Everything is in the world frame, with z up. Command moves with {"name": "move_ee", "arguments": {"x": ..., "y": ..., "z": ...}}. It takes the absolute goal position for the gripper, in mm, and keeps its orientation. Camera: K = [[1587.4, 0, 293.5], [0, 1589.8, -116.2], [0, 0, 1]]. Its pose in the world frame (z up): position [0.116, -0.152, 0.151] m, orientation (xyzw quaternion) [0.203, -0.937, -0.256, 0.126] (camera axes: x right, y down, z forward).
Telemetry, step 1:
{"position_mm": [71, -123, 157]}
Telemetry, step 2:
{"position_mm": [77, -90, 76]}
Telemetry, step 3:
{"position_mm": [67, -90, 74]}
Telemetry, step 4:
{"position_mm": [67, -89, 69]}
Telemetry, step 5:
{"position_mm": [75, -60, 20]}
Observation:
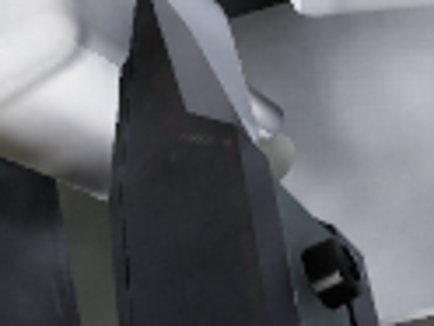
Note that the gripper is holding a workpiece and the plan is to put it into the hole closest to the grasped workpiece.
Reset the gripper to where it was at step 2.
{"name": "move_ee", "arguments": {"x": 77, "y": -90, "z": 76}}
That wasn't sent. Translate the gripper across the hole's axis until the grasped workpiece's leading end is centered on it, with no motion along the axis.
{"name": "move_ee", "arguments": {"x": 77, "y": -57, "z": 24}}
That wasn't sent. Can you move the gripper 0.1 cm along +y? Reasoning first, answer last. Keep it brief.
Now at [75, -60, 20]
Move by [0, 1, 0]
x: 75 + 0 = 75
y: -60 + 1 = -59
z: 20 + 0 = 20
Final answer: {"name": "move_ee", "arguments": {"x": 75, "y": -59, "z": 20}}
